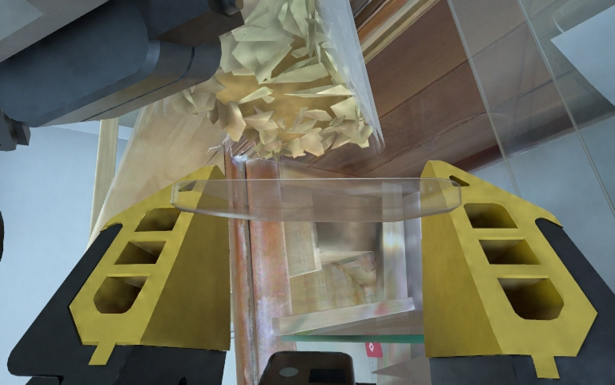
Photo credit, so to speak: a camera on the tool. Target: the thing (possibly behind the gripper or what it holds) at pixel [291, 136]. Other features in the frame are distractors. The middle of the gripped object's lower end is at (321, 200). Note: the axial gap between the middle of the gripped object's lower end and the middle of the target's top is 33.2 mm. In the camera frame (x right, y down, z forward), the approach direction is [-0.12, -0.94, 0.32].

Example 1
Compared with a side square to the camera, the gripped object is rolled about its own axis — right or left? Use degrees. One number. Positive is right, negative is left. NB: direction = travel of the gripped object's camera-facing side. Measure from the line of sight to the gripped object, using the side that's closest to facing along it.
-3.9
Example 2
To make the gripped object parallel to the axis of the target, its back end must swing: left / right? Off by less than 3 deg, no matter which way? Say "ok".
right
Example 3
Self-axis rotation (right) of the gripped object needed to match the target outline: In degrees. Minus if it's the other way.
-17.2
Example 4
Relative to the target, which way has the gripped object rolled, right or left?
right
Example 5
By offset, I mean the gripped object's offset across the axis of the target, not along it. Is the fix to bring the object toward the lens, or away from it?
Away from the lens, 11.9 mm.
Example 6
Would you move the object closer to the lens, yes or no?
No
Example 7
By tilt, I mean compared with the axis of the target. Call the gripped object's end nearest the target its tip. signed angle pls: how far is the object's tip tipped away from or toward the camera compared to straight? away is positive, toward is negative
-12.0°
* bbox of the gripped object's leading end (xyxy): [152, 176, 477, 209]
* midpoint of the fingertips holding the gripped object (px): (320, 172)
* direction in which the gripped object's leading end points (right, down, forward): [0.01, -0.99, 0.12]
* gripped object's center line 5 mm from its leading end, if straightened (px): (323, 213)
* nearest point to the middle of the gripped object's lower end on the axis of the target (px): (300, 212)
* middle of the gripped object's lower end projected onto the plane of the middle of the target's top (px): (309, 117)
